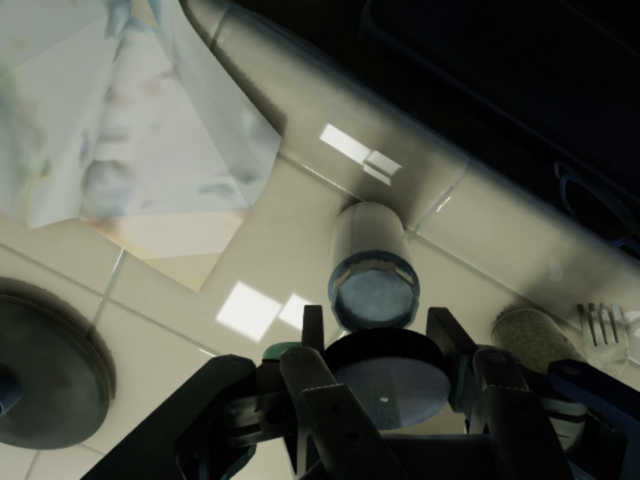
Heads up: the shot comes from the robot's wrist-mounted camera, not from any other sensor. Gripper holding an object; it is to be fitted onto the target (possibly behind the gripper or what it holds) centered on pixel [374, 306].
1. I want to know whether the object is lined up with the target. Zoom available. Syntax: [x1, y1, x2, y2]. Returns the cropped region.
[260, 230, 500, 470]
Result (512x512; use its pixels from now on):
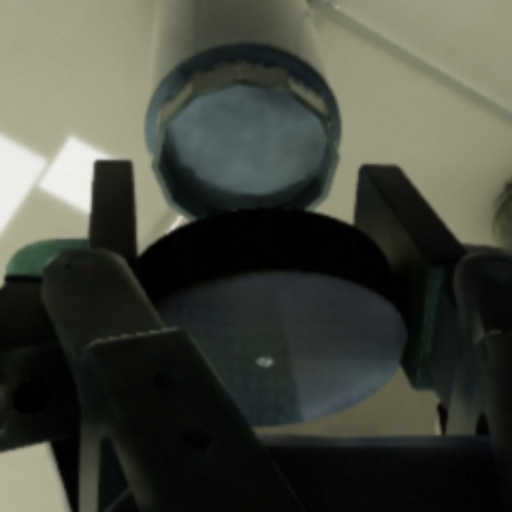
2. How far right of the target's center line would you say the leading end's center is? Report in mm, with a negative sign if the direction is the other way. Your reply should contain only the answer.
-0.2
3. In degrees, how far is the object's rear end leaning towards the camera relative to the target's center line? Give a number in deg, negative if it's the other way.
-16
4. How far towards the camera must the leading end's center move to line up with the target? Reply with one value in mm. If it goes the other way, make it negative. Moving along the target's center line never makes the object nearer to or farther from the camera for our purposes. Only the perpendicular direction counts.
0.8
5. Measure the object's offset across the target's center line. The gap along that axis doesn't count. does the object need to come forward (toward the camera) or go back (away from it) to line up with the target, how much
forward, 0.8 mm
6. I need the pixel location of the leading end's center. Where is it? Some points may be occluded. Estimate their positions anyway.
(256, 291)
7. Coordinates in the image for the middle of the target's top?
(244, 162)
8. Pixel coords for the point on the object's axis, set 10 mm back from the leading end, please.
(263, 346)
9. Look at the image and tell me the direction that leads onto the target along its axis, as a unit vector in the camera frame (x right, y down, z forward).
[0.07, -0.40, 0.92]
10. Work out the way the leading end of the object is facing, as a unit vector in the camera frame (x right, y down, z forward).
[0.00, -0.63, 0.78]
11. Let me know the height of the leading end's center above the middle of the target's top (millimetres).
38.5 mm
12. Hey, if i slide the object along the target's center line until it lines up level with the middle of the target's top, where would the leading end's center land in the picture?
(244, 165)
